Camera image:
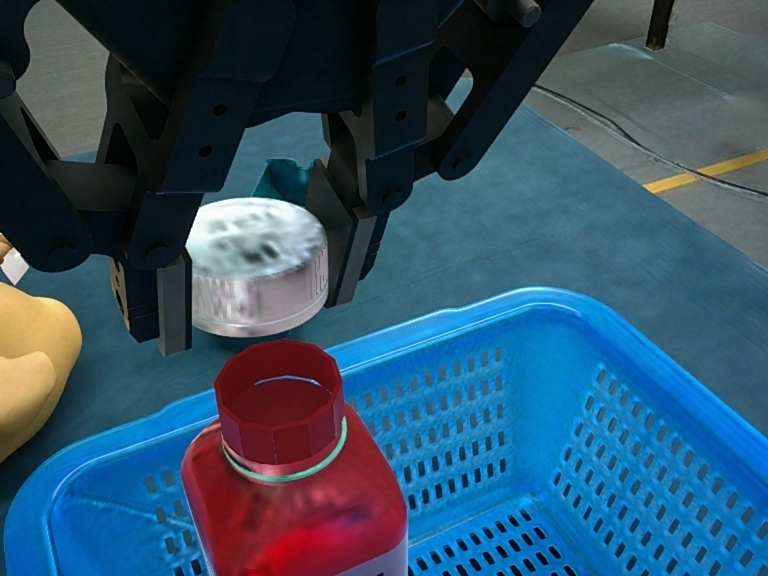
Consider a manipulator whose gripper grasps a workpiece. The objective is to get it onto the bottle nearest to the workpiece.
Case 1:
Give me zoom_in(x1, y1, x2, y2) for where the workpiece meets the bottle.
zoom_in(100, 170, 420, 490)
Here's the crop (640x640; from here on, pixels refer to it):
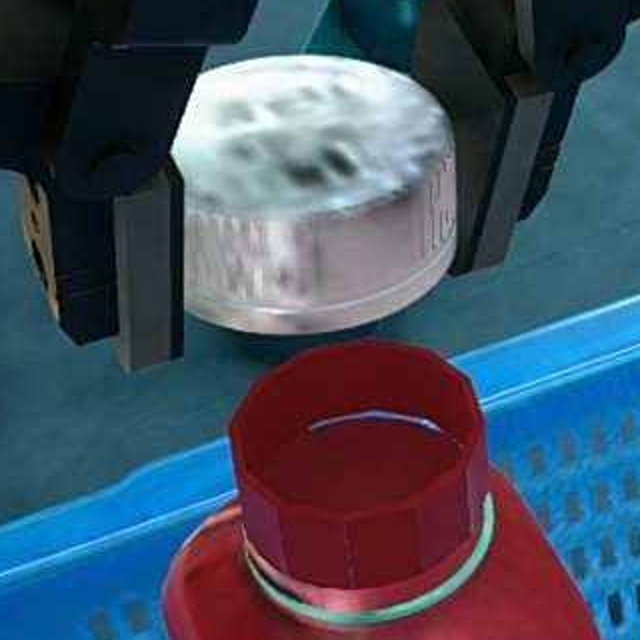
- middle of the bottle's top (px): [356, 424]
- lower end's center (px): [302, 237]
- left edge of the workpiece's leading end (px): [143, 250]
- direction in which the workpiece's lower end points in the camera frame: [-0.04, 0.82, 0.58]
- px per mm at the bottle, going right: 7.6
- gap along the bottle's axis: 0.0230 m
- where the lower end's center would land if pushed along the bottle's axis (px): [321, 368]
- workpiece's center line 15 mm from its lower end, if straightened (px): [288, 141]
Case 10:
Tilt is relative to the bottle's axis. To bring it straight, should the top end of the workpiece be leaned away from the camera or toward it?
Lean it 2 degrees toward the camera.
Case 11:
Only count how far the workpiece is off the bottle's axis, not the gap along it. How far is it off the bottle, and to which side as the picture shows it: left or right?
3.7 mm to the left
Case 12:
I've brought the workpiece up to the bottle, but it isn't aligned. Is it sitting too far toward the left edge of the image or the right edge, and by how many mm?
The left edge, 3.7 mm
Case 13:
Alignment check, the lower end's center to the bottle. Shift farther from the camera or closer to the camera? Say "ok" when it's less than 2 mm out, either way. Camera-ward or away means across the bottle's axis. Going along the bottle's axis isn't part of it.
closer
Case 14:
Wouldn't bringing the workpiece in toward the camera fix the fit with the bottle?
Yes
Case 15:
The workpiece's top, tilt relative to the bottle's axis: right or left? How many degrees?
right, 3°
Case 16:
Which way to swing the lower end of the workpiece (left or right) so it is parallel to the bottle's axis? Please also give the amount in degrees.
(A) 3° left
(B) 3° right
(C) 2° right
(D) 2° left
B
